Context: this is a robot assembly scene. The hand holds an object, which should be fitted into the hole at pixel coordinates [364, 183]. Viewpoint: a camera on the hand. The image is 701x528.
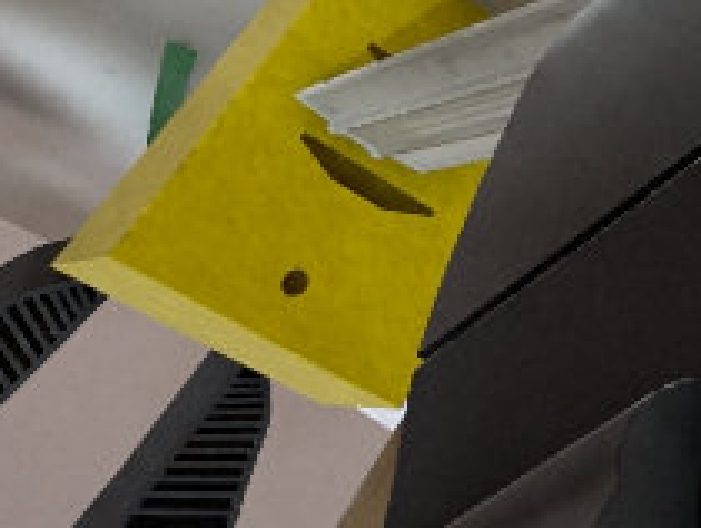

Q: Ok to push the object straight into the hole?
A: Not yet. Tilt the object's back end 3.4° further from the camera, pivoting on its leading end. Shift the object 10 mm toward the bottom of the picture and 1 mm further from the camera. Then guide it straight in.
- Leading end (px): (357, 137)
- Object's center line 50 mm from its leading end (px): (439, 115)
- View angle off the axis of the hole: 19.7°
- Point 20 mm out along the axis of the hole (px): (401, 176)
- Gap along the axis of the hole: 2 mm
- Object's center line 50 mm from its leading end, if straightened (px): (455, 112)
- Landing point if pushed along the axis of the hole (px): (353, 138)
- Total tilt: 3.4°
